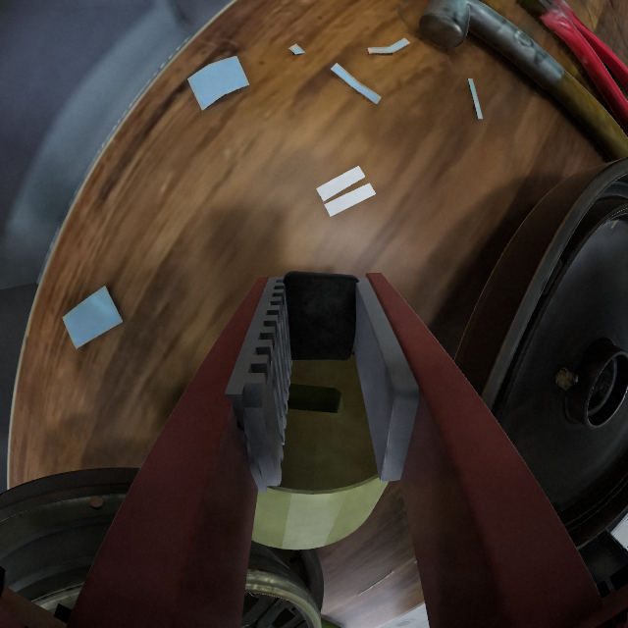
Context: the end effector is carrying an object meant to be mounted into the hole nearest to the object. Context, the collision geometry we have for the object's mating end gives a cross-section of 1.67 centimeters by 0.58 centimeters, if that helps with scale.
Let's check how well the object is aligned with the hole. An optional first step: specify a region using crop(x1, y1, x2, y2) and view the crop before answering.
crop(240, 270, 440, 470)
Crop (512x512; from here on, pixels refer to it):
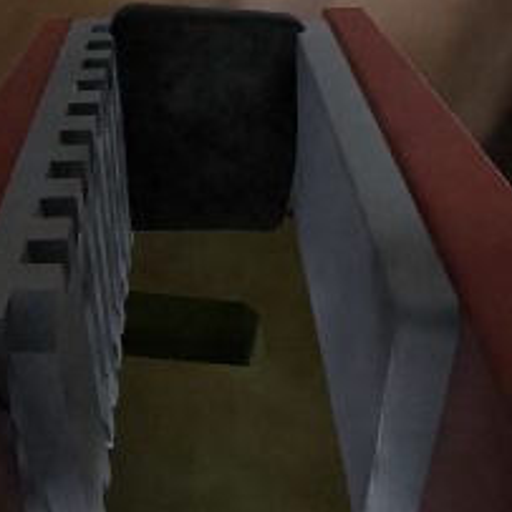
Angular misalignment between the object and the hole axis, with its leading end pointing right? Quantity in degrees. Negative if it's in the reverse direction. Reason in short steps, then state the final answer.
Leading end at (201, 227)
20 mm back along its center line: (213, 27)
If it were straight, that would be at (236, 29)
The difference has a component of 23.4 px left
At about 11.93 px/mm, that's 23.4 / 11.93 = 2.0 mm
Its back end leans asin(2.0 / 20) = 6° that way, so its leading end points right
Answer: +6
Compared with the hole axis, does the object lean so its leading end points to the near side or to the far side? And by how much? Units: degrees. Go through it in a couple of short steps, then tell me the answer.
If it were straight, the object would be seen about 57° from end-on
It's seen about 57° from end-on
Its back end leans 57 - 57 = 0°
Answer: 0 degrees
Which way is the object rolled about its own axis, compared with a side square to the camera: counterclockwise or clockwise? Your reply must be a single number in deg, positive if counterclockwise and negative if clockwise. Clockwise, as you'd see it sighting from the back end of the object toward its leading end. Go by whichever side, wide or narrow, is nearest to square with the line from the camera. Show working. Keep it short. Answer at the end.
Across its leading end, its midline runs from (119, 224) to (283, 229)
Square to the camera, that would run from (119, 221) to (284, 231)
So it's rolled about 3° counterclockwise
Answer: +3
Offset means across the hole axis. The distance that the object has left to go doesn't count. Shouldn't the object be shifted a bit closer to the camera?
No
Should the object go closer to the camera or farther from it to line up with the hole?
Farther
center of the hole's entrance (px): (162, 325)
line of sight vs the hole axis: 50 degrees
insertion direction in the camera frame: [-0.14, 0.90, 0.42]
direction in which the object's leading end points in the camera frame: [-0.04, 0.90, 0.43]
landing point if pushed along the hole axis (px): (182, 334)
